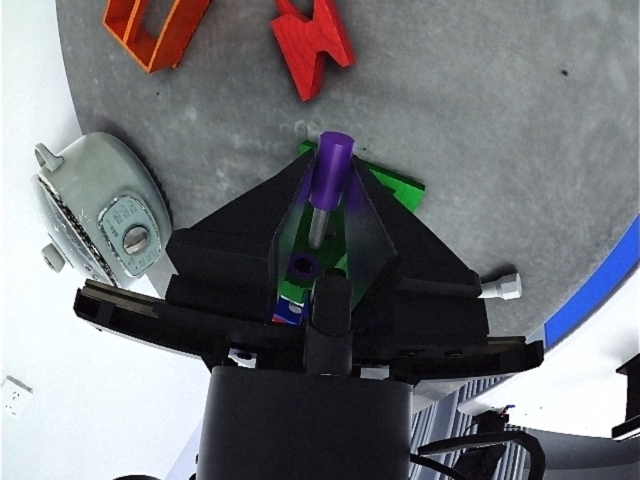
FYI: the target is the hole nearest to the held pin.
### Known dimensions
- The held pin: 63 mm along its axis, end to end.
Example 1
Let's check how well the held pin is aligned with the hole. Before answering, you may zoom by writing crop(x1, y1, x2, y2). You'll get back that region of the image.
crop(260, 190, 360, 290)
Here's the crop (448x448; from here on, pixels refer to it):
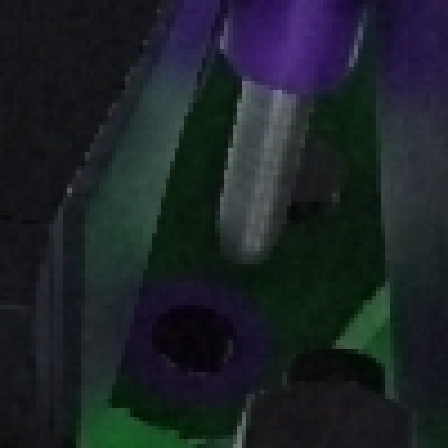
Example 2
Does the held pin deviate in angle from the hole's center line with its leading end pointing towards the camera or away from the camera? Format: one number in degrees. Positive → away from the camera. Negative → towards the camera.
-5
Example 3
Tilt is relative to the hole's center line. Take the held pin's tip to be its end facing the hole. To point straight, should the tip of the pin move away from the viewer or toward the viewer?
away
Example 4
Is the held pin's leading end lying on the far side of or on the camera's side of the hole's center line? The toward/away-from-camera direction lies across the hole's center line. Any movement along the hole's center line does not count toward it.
Far side
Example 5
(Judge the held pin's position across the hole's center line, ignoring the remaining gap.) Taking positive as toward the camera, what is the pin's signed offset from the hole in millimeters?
-13.6 mm
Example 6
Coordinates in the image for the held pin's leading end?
(244, 250)
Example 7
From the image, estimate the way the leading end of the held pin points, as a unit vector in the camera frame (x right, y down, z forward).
[-0.17, 0.74, 0.66]
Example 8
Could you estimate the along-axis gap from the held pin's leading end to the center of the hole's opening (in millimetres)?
1.9 mm
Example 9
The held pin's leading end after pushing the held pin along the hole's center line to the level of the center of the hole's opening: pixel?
(242, 260)
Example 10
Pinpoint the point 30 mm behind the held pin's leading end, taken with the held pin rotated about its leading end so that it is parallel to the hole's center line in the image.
(284, 61)
